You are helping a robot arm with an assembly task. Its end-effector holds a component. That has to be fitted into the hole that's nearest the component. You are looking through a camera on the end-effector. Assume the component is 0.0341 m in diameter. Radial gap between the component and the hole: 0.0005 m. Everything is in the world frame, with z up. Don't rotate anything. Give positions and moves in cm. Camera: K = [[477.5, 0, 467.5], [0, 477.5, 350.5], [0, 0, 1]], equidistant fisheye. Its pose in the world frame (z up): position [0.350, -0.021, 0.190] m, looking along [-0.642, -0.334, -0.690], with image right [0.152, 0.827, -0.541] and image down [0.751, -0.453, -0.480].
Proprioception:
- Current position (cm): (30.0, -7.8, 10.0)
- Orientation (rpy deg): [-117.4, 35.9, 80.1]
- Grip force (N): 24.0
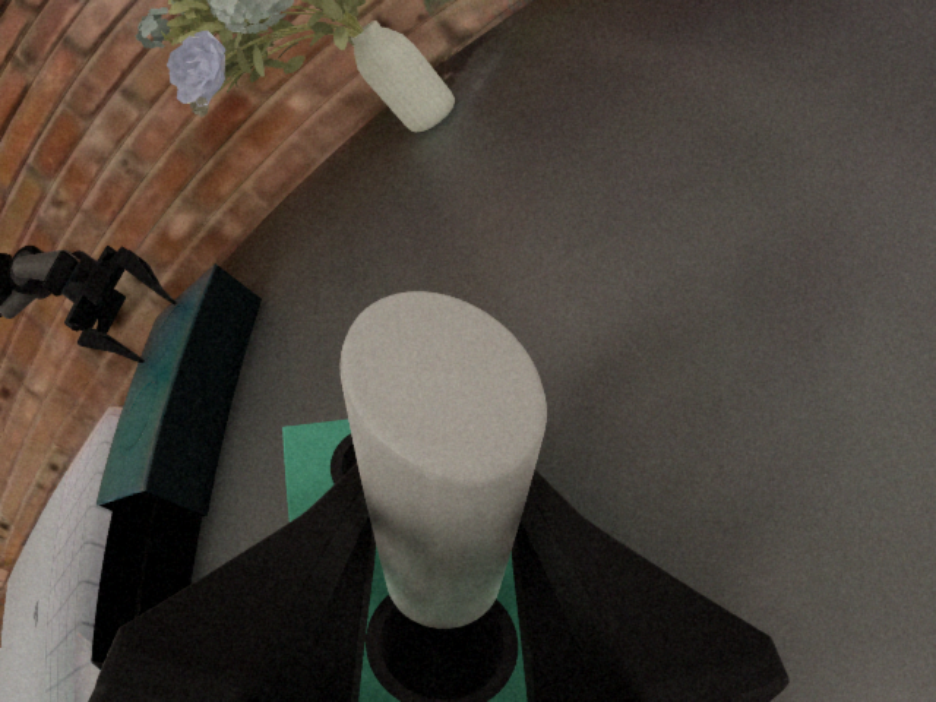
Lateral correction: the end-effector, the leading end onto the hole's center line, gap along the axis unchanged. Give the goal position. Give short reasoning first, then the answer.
Now at (30.0, -7.8, 10.0)
Move by (1.9, 0.0, 0.5)
x: 30.0 + 1.9 = 31.9
y: -7.8 + 0.0 = -7.8
z: 10.0 + 0.5 = 10.5
=> (31.9, -7.8, 10.5)

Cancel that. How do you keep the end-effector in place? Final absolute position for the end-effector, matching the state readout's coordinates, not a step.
(30.0, -7.8, 10.0)

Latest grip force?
24.0 N
